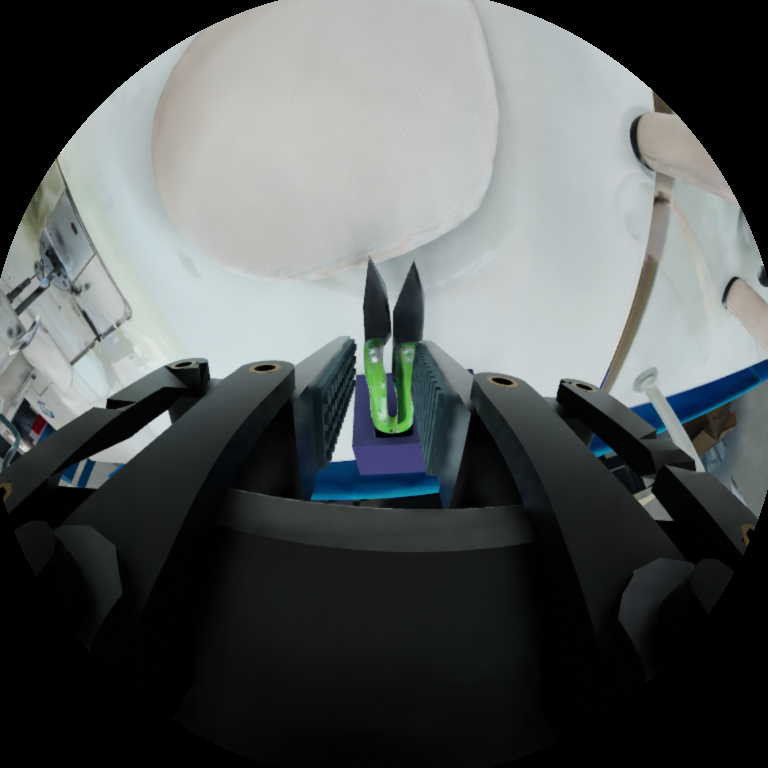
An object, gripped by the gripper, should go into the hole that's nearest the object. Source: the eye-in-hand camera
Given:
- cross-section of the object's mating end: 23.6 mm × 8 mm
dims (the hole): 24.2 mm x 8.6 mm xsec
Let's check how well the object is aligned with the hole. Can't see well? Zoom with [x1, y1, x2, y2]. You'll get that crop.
[310, 290, 490, 470]
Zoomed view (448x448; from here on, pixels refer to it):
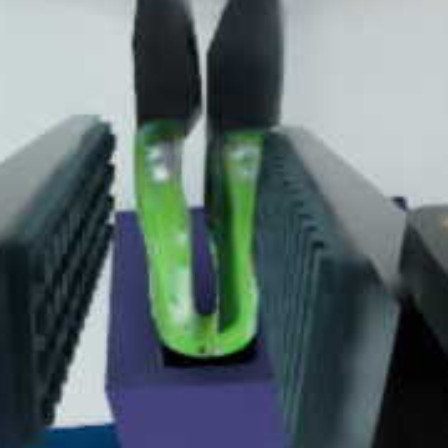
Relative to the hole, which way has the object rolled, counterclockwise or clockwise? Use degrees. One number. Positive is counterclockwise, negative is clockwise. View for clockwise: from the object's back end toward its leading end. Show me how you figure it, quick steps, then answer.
Across its leading end, its midline runs from [184, 344] to [231, 343]
Matched to the hole, that would run from [184, 345] to [231, 342]
So it's rolled about 2° clockwise
So: -2
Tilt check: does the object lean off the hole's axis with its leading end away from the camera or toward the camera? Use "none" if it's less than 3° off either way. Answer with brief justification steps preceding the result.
If it were straight, the object would be seen about 34° from end-on
It's seen about 30° from end-on
Its back end leans 34 - 30 = 4° toward the camera, so its leading end points away from the camera
So: away
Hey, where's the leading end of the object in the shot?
[208, 344]
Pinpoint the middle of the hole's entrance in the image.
[208, 351]
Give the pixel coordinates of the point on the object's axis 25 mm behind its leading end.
[205, 285]
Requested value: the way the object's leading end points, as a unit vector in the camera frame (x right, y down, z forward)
[0.05, 0.63, 0.78]
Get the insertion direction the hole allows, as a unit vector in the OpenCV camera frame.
[0.05, 0.68, 0.73]
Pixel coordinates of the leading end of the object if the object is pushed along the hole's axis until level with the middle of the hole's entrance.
[208, 351]
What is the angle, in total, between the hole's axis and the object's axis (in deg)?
4
